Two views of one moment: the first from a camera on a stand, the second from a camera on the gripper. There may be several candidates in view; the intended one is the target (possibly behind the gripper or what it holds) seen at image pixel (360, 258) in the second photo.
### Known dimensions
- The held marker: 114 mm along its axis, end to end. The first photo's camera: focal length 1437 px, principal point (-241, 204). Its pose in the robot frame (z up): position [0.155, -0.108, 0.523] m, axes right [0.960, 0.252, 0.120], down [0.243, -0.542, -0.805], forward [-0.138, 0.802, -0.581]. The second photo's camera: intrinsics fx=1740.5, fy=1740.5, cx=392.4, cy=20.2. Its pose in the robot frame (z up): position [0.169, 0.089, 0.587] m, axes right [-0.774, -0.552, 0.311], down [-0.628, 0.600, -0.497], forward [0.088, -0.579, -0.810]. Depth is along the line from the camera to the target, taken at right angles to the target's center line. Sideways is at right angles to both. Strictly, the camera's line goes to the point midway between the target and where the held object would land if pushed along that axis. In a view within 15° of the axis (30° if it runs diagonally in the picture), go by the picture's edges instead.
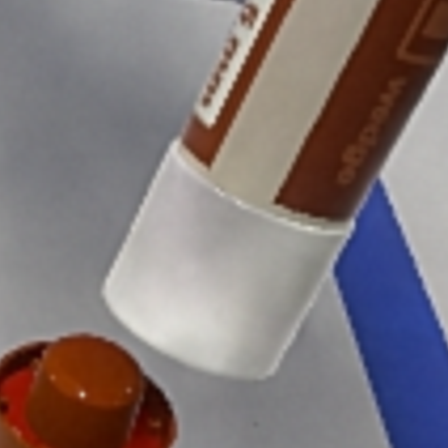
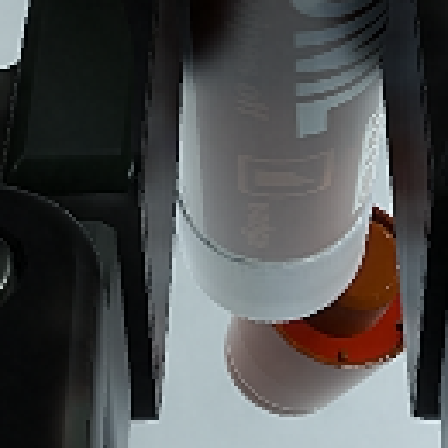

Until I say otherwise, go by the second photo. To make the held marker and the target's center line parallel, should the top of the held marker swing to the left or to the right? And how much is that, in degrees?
14° right

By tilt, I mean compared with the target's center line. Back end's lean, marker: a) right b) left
b

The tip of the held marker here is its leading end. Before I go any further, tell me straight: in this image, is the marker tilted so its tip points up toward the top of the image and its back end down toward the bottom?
Yes

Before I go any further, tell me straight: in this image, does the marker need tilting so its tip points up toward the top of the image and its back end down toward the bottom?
No

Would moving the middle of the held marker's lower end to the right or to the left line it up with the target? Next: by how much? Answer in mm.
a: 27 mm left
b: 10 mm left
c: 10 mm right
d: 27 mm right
c
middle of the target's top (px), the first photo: (96, 362)
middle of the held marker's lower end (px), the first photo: (187, 327)
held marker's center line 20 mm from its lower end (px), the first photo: (280, 148)
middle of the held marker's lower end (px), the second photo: (273, 233)
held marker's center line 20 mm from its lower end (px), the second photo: (276, 156)
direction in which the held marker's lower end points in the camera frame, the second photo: [-0.07, 0.45, 0.89]
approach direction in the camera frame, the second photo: [-0.31, 0.50, 0.81]
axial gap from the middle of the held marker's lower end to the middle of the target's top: 3 mm
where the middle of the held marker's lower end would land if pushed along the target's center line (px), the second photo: (266, 245)
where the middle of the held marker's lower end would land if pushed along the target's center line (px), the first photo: (179, 348)
